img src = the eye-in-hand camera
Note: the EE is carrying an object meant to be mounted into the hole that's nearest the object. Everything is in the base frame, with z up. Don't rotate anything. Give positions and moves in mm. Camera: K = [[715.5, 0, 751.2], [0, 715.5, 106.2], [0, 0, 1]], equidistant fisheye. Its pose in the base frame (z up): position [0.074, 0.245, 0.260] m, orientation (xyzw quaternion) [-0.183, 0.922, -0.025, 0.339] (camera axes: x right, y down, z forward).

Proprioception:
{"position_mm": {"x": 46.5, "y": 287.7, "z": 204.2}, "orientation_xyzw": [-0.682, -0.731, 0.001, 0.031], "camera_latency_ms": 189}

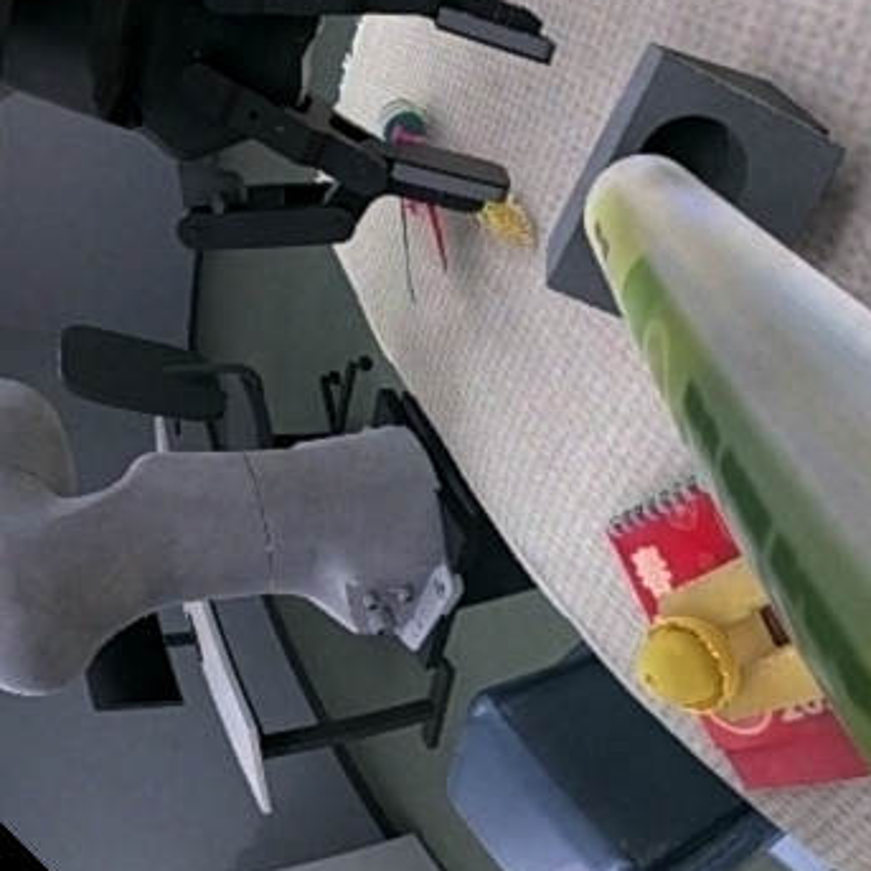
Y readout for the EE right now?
287.7
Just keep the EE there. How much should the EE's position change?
{"x": 0.0, "y": 0.0, "z": 0.0}
